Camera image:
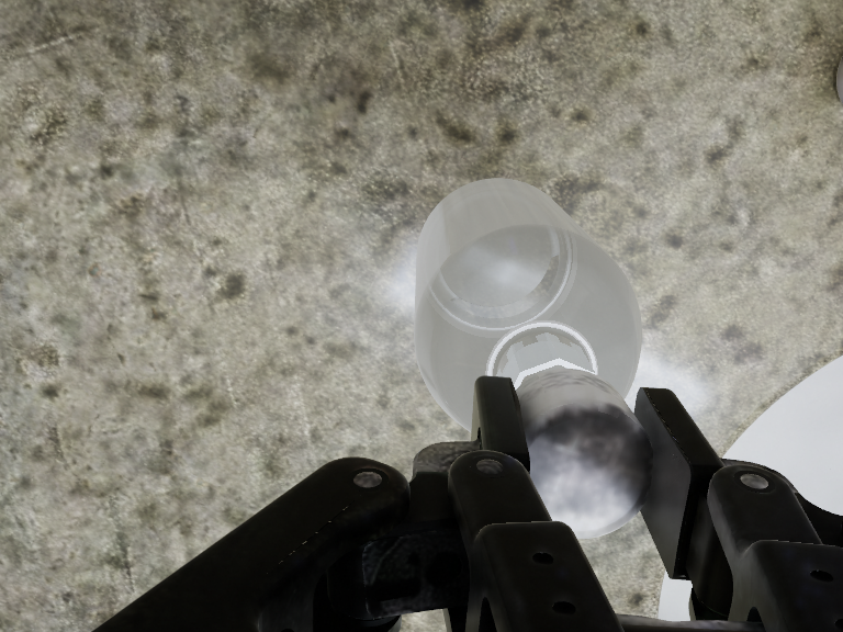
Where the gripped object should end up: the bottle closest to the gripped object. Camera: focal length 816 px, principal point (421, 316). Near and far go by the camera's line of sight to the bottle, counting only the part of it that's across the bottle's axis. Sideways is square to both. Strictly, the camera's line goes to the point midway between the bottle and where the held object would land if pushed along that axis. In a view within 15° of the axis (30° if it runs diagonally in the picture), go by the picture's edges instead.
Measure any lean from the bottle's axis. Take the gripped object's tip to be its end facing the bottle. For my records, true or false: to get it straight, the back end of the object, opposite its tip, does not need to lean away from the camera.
False
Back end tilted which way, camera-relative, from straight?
Toward the camera.
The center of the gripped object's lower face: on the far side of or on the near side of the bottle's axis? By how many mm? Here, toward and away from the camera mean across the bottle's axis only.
2.8 mm to the far side
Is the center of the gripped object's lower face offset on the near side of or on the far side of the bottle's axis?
Far side
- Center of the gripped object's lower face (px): (564, 432)
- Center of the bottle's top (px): (555, 408)
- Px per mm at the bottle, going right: 4.5
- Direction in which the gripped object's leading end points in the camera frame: [0.01, -0.22, 0.97]
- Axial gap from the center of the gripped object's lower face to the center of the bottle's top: 7.4 mm
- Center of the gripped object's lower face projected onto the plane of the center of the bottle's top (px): (559, 418)
